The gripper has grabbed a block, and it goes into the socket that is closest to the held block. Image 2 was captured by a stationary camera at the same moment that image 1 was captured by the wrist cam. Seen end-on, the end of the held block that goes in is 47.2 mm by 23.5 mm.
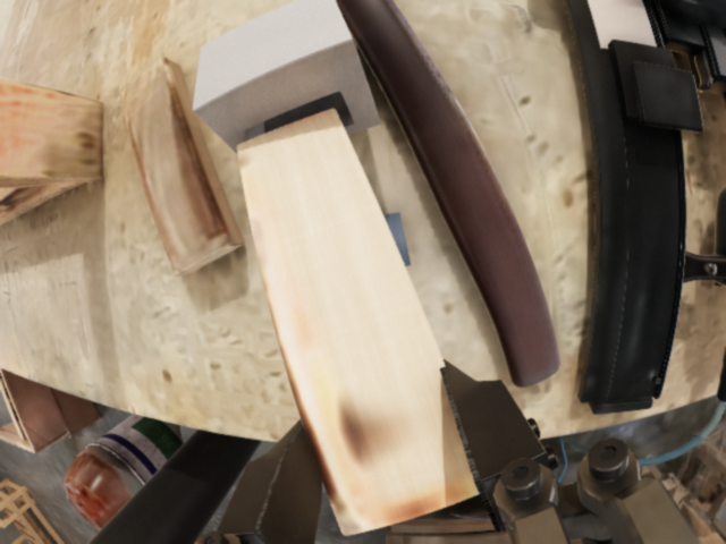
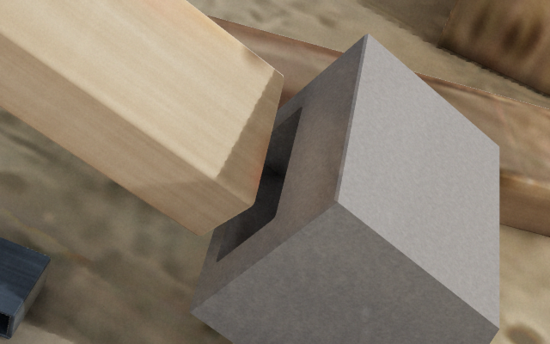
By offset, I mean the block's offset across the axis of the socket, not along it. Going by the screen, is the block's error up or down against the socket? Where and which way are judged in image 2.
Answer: The error is up on the screen.
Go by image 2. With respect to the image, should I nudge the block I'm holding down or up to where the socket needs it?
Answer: down
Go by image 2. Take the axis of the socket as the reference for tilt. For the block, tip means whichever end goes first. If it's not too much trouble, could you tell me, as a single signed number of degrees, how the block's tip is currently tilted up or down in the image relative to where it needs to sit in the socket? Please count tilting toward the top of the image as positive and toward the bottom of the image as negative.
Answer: +2°
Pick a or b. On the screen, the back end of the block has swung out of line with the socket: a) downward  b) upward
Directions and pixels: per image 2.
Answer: a
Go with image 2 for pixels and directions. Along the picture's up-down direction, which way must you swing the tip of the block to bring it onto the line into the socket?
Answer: Downward
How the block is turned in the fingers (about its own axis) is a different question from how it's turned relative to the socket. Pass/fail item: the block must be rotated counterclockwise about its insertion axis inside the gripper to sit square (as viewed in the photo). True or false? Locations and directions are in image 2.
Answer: True
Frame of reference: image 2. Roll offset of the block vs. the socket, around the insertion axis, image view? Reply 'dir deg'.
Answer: cw 8
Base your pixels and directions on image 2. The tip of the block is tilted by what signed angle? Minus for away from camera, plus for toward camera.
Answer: -7°
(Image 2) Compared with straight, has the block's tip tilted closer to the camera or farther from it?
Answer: Farther from the camera.
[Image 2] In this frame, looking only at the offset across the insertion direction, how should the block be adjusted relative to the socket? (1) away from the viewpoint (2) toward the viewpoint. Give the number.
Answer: 2
